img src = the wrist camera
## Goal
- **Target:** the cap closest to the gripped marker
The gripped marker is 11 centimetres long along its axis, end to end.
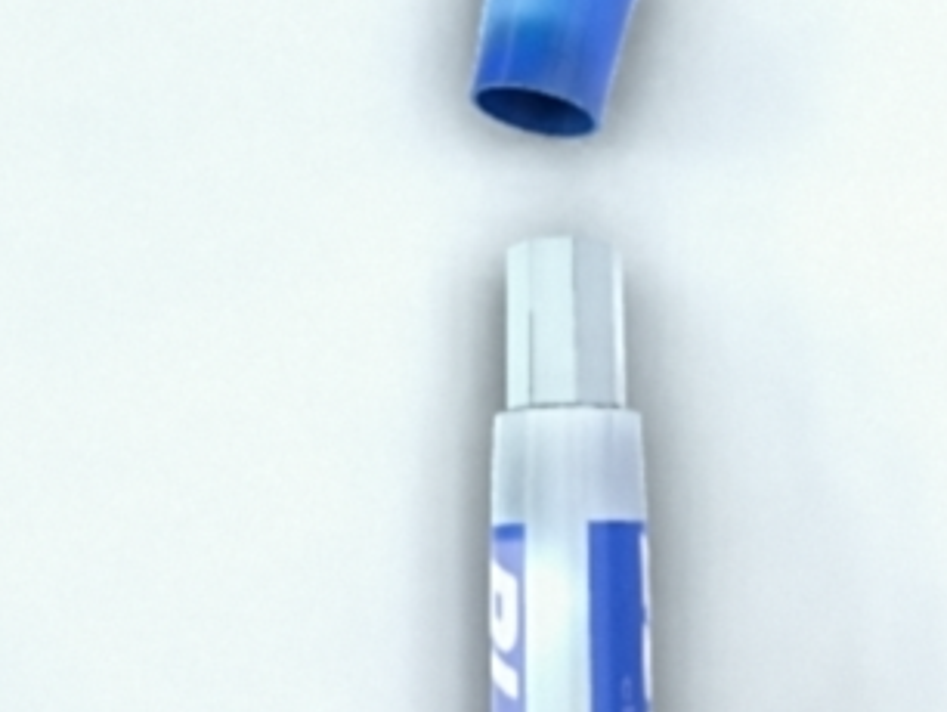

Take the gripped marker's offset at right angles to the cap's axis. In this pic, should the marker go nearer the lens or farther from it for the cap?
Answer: Farther

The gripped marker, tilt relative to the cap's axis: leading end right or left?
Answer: left

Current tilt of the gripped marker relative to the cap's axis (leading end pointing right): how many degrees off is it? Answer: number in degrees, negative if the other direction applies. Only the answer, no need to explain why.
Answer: -12

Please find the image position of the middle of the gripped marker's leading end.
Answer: [565, 251]

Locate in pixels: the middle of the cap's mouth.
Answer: [535, 112]

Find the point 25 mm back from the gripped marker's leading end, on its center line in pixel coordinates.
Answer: [568, 471]

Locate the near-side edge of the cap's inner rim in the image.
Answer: [538, 90]

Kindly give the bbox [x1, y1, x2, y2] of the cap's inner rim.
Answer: [476, 85, 595, 136]

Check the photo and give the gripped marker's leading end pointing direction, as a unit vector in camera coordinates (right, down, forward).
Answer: [-0.03, -0.99, 0.16]

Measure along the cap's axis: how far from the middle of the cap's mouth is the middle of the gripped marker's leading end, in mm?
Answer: 16 mm

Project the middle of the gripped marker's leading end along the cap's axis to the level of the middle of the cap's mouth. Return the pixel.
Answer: [592, 117]

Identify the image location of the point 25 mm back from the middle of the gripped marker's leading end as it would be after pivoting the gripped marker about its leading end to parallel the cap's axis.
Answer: [520, 467]
